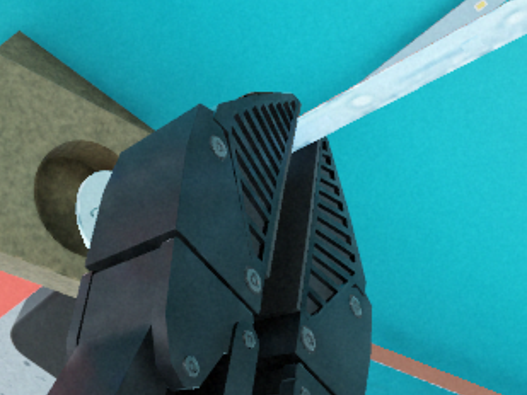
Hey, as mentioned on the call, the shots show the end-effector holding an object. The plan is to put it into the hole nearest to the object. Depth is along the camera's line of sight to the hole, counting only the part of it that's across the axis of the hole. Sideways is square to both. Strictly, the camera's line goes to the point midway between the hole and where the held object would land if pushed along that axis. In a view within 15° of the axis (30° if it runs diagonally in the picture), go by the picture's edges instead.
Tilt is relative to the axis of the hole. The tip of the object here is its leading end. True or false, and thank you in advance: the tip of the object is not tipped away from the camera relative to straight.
True
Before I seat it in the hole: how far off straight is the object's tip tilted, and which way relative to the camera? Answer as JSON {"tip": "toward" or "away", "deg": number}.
{"tip": "toward", "deg": 18}
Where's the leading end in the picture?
(118, 226)
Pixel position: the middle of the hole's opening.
(91, 197)
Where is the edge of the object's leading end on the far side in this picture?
(146, 209)
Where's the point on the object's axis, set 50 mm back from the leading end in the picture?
(237, 169)
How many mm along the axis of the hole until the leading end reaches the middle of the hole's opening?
9.2 mm
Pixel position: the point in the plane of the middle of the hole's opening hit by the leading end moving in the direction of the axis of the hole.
(106, 231)
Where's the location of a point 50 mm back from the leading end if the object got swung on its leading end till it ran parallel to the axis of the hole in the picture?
(210, 183)
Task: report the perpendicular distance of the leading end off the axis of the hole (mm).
14.2 mm
